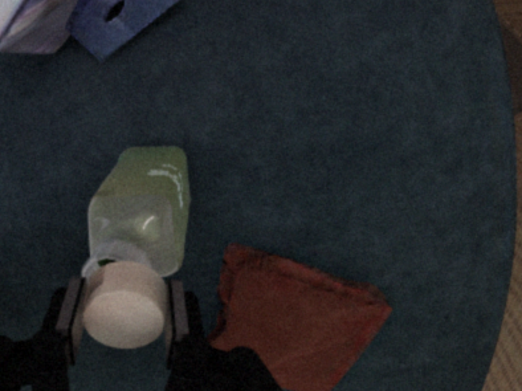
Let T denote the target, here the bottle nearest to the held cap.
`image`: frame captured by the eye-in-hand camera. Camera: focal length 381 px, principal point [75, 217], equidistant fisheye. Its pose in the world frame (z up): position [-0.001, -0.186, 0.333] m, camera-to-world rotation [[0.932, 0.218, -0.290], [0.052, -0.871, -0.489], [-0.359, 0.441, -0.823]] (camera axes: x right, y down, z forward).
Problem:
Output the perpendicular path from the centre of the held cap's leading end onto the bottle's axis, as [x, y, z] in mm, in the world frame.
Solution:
[-8.1, -0.4, 0.0]
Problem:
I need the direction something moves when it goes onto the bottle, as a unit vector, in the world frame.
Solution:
[0.00, 0.00, -1.00]
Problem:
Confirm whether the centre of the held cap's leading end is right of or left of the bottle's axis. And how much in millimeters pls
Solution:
right, 7.8 mm
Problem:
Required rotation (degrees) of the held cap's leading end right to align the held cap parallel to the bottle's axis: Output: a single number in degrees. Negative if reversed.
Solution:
11
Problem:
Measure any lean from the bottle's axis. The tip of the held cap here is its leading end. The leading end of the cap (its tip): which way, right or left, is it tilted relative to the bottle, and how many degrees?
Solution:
Left, 11°
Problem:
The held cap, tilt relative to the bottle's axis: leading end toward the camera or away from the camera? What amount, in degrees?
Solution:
0°
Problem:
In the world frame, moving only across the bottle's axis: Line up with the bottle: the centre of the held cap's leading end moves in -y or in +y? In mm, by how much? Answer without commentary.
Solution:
-y, 0.4 mm
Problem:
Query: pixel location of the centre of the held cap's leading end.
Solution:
[126, 292]
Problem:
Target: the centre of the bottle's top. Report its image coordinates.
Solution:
[112, 284]
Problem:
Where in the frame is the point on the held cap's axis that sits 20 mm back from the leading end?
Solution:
[123, 323]
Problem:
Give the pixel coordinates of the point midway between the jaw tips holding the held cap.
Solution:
[125, 301]
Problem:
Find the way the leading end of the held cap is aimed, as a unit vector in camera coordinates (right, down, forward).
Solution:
[0.17, -0.51, 0.84]
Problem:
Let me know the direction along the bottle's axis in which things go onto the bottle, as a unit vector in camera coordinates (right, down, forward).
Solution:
[0.36, -0.44, 0.82]
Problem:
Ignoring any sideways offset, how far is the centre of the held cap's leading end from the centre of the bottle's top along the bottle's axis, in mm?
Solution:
3.9 mm
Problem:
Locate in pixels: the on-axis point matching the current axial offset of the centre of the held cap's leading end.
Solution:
[110, 289]
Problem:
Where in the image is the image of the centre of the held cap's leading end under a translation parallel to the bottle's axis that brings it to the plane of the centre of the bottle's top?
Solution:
[128, 288]
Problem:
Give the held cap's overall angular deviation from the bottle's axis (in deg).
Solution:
11°
